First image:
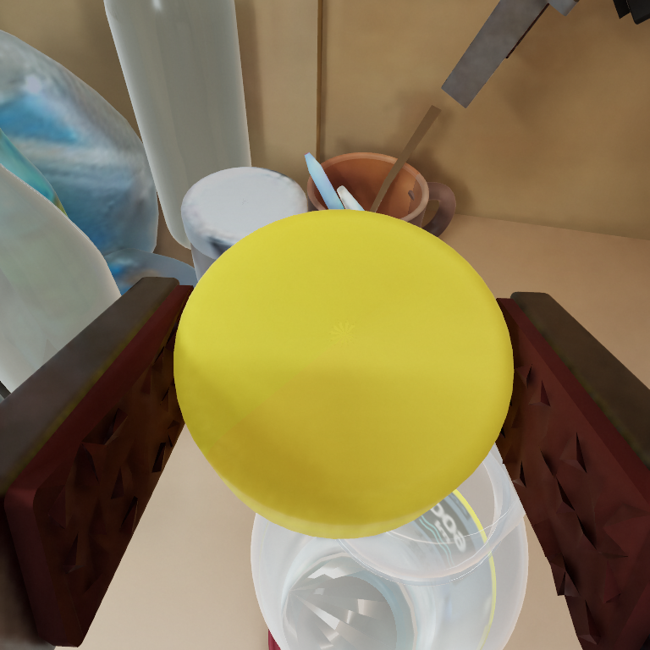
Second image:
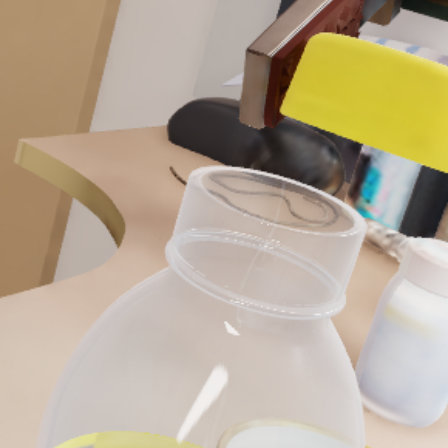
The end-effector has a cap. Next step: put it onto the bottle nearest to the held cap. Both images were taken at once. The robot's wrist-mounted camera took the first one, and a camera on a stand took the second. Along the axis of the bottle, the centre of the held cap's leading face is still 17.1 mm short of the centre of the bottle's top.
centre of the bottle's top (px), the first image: (427, 441)
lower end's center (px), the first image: (338, 387)
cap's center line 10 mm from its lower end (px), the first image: (341, 360)
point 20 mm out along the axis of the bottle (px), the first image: (454, 378)
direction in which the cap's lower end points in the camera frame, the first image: [-0.01, 0.46, 0.89]
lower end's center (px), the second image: (379, 148)
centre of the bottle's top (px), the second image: (277, 199)
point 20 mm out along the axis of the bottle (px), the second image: (305, 107)
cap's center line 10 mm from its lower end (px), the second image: (399, 98)
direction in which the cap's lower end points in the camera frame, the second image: [-0.33, 0.93, 0.15]
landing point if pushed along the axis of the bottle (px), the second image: (352, 228)
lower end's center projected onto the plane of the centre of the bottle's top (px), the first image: (334, 439)
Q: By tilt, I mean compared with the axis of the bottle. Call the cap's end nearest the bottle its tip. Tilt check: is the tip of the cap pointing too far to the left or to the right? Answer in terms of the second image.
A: left
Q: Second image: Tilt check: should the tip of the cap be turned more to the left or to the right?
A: right
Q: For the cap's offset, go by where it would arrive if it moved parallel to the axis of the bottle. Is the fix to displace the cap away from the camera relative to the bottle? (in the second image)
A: Yes
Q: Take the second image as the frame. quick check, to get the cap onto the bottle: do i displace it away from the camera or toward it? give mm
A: away from the camera, 4 mm
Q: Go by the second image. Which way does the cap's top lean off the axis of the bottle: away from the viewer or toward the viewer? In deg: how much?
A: 11° away
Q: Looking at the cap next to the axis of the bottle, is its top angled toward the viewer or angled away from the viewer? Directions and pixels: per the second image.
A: away
